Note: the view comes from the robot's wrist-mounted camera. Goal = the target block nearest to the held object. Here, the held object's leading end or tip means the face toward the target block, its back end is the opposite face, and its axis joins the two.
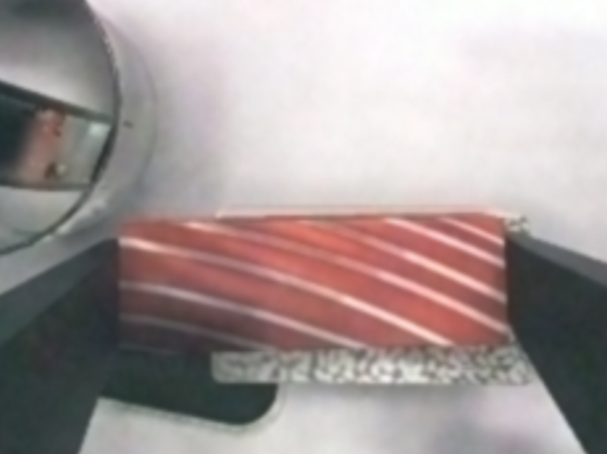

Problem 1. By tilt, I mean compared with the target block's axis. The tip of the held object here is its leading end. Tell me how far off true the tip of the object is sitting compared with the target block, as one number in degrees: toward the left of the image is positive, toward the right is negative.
4.5°

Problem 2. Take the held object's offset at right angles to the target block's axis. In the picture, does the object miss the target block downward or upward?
It misses upward in the picture.

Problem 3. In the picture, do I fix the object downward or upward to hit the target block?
Fix it downward in the picture.

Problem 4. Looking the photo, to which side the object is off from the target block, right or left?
Left

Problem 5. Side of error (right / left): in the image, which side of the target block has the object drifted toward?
Left
